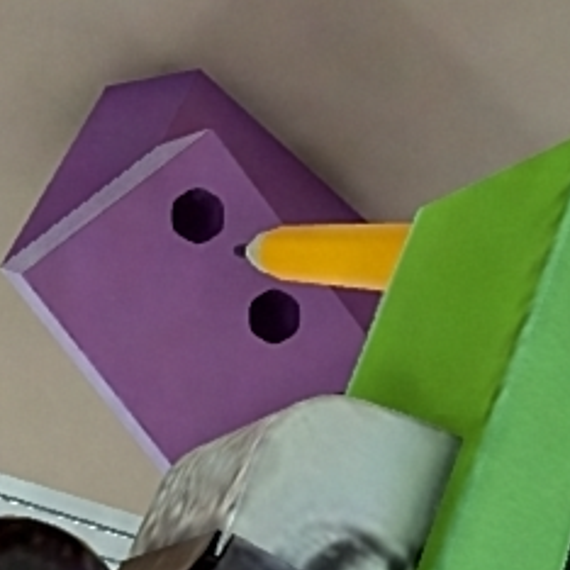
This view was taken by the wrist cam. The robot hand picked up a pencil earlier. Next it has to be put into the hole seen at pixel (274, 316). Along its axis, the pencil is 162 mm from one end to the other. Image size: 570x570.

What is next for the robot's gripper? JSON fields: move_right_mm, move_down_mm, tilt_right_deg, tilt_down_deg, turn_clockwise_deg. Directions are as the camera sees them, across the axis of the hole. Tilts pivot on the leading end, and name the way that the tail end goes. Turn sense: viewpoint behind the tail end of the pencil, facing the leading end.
{"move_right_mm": 7.7, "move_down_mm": 10.7, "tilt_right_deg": -1, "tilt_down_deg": 0, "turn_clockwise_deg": 0}
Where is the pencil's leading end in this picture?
(237, 250)
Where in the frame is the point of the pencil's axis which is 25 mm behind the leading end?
(281, 252)
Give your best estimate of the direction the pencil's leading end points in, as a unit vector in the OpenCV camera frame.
[-0.30, 0.02, 0.95]
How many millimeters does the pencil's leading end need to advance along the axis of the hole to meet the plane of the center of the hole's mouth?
Hard to tell from nearly end-on: probably 0 to 12 mm. A look from the side would settle it.
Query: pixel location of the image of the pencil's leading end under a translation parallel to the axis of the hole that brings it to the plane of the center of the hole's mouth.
(227, 250)
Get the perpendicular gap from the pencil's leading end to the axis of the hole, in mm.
13.2
